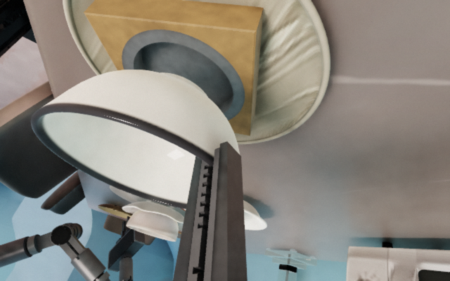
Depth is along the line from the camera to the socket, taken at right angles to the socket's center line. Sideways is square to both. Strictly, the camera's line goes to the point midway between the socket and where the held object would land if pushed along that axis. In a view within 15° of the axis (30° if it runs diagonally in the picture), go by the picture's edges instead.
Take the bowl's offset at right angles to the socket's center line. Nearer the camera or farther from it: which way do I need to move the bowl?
Farther from it.
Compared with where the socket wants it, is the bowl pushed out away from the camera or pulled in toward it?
Pulled in
